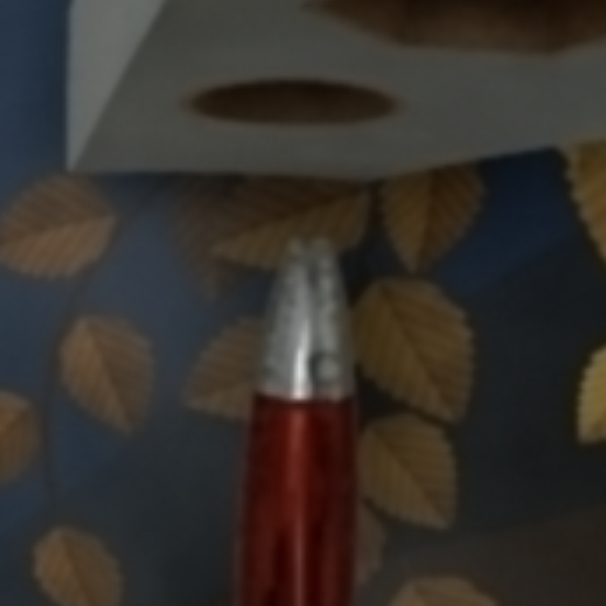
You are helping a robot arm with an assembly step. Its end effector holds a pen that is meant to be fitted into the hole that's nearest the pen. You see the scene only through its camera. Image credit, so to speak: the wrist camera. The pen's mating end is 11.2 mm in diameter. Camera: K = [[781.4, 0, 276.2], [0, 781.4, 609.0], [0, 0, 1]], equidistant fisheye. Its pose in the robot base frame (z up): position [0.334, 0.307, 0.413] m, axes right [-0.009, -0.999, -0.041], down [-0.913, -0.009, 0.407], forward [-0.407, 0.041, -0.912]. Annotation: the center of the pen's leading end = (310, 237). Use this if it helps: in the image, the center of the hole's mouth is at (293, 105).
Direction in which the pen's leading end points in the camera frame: [0.03, -0.88, -0.48]
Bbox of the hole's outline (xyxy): [191, 80, 395, 124]
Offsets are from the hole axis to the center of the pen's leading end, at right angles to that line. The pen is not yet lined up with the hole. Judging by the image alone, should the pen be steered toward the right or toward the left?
Toward the left
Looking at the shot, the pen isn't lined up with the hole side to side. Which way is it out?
Right
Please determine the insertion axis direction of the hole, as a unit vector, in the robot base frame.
[1.00, -0.01, 0.00]
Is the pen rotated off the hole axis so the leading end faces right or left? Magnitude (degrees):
Right, 2°
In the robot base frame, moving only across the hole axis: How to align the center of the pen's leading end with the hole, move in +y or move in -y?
+y
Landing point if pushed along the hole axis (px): (311, 125)
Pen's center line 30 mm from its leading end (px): (298, 527)
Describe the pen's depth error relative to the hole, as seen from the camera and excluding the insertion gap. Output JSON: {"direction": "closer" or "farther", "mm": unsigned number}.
{"direction": "farther", "mm": 8.9}
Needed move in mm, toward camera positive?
8.9 mm
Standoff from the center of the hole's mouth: 11.1 mm
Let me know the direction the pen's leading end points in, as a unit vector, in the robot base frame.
[1.00, -0.04, 0.08]
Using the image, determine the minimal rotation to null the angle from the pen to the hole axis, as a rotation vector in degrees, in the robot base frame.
[0, 5, 2]
